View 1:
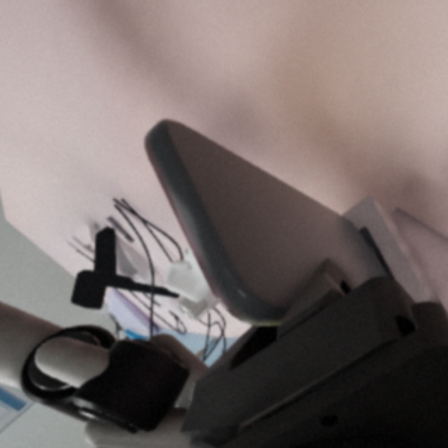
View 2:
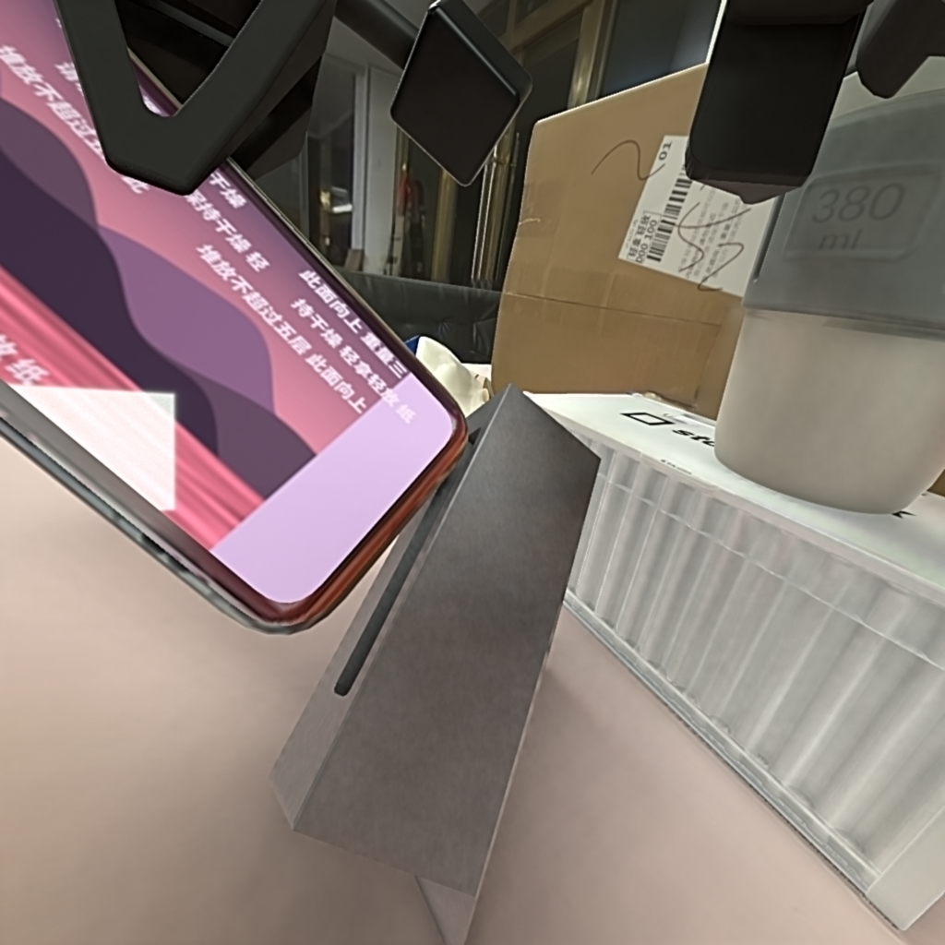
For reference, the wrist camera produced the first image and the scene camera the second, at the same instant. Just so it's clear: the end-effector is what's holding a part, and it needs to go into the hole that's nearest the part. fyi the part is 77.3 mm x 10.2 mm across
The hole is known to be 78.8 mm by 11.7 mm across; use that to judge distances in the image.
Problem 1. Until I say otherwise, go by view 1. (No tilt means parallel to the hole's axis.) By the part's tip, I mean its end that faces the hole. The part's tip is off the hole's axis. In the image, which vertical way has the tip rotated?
Up

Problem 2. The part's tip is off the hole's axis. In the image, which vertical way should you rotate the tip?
Down

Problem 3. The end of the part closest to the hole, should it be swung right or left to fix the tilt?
It should be swung right.

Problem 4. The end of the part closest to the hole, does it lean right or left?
It leans left.

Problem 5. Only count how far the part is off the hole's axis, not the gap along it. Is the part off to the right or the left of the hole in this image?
The left

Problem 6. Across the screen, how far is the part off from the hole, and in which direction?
3 mm to the left
